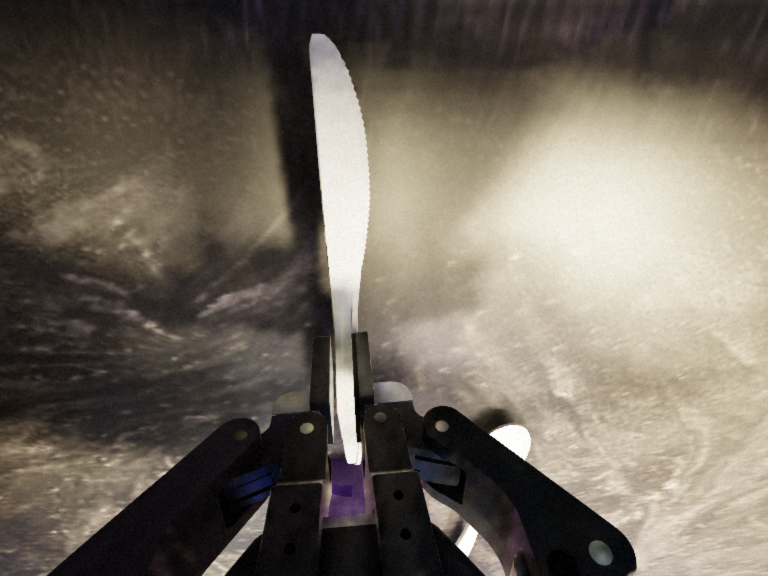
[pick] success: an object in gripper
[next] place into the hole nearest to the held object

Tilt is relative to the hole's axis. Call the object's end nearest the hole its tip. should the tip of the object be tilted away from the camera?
no
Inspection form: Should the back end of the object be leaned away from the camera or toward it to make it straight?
The back end should be leaned 2° away from the camera.
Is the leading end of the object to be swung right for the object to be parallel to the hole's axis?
no
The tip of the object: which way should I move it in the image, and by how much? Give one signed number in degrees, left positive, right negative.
8°
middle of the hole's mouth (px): [340, 491]
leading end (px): [353, 462]
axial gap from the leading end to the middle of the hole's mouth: 23.6 mm
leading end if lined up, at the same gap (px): [345, 459]
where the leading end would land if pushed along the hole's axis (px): [348, 493]
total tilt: 8°
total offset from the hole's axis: 4.3 mm
